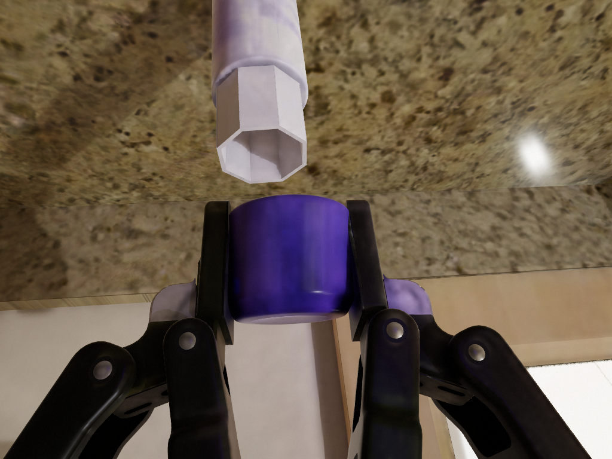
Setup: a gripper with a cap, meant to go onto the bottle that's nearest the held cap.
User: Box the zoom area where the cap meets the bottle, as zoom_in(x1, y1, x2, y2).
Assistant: zoom_in(180, 60, 480, 360)
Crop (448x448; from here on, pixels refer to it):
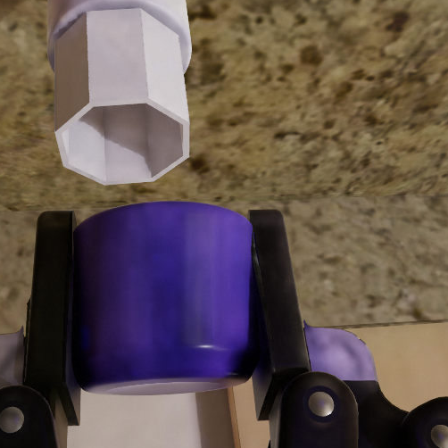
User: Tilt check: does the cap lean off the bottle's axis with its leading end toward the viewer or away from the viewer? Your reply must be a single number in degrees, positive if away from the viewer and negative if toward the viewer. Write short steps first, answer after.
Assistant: If it were straight, the cap would be seen about 58° from end-on
It's seen about 72° from end-on
Its back end leans 72 - 58 = 14° away from the viewer, so its leading end points toward the viewer
Answer: -14
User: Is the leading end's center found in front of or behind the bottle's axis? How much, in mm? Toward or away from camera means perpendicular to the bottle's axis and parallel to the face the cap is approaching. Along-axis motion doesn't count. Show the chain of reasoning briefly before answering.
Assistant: Leading end at (163, 230), bottle at (124, 145)
Gap along the axis ≈ 25.8 mm
Pushed straight on, it lands at (153, 130)
Its miss has a component of 12.6 px toward the viewer
Scale that way ≈ 2.91 px/mm
Offset = 12.6 / 2.91 = 4.3 mm
Answer: 4.3 mm in front
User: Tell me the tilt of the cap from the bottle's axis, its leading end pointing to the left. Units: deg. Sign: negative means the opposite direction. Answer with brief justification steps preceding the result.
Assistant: Leading end at (163, 230)
30 mm back along its center line: (169, 380)
If it were straight, that would be at (176, 371)
The difference has a component of 6.6 px to the left
At about 5.44 px/mm, that's 6.6 / 5.44 = 1.2 mm
Its back end leans asin(1.2 / 30) = 2° that way, so its leading end points to the right
Answer: -2
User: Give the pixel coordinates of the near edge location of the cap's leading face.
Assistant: (161, 197)
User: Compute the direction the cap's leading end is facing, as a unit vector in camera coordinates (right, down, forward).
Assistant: [-0.05, -0.96, 0.28]
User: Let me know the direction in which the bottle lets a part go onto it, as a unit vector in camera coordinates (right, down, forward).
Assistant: [-0.10, -0.86, 0.49]
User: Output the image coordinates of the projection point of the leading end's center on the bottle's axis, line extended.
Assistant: (131, 243)
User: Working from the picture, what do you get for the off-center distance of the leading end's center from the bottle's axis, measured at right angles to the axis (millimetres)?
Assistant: 7.9
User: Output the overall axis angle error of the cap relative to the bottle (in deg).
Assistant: 14
